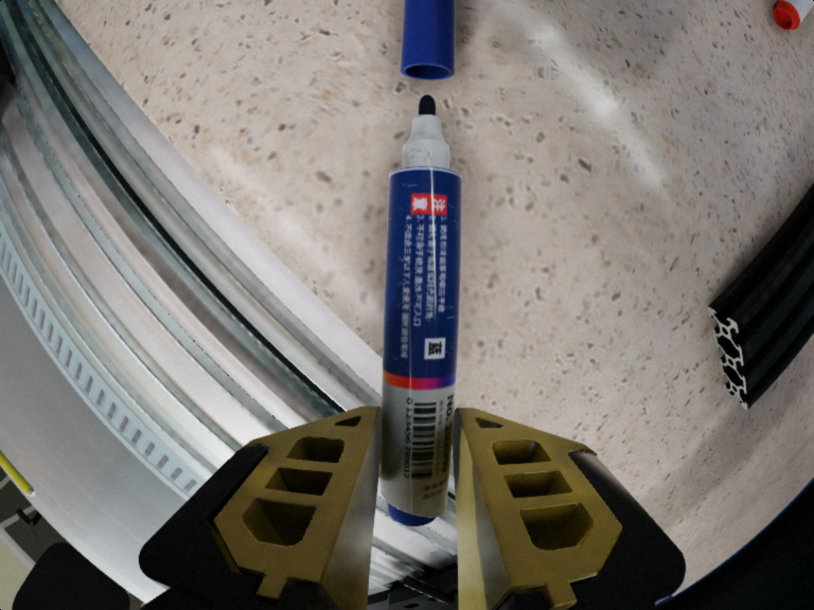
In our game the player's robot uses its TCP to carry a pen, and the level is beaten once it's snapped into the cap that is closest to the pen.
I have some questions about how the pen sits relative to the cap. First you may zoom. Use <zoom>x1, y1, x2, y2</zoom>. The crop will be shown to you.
<zoom>330, 50, 520, 240</zoom>
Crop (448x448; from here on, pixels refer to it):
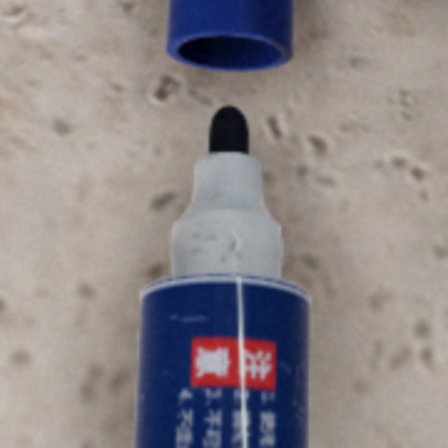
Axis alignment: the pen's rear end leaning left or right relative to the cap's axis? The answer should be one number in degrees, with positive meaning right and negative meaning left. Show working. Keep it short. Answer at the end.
Leading end at [229, 106]
30 mm back along its center line: [224, 351]
If it were straight, that would be at [218, 357]
The difference has a component of 5.0 px right
At about 9.01 px/mm, that's 5.0 / 9.01 = 0.6 mm
Its rear end leans asin(0.6 / 30) = 1° that way, so its leading end points left
Final answer: +1
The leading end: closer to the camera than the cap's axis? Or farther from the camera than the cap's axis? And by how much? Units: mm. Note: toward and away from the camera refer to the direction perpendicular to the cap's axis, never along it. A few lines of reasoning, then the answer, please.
Leading end at [229, 106], cap at [229, 53]
Gap along the axis ≈ 8.7 mm
Pushed straight in, it lands at [231, 39]
Its miss has a component of 13.7 px closer to the camera
Scale that way ≈ 2.68 px/mm
Offset = 13.7 / 2.68 = 5.1 mm
Final answer: 5.1 mm closer
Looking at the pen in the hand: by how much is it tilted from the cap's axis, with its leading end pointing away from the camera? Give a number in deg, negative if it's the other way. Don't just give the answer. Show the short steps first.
If it were straight, the pen would be seen about 74° from end-on
It's seen about 61° from end-on
Its rear end leans 74 - 61 = 13° closer to the camera, so its leading end points farther from the camera
Final answer: +13
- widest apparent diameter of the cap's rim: 102 px
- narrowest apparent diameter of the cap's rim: 32 px
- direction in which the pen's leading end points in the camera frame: [0.03, -1.00, -0.09]
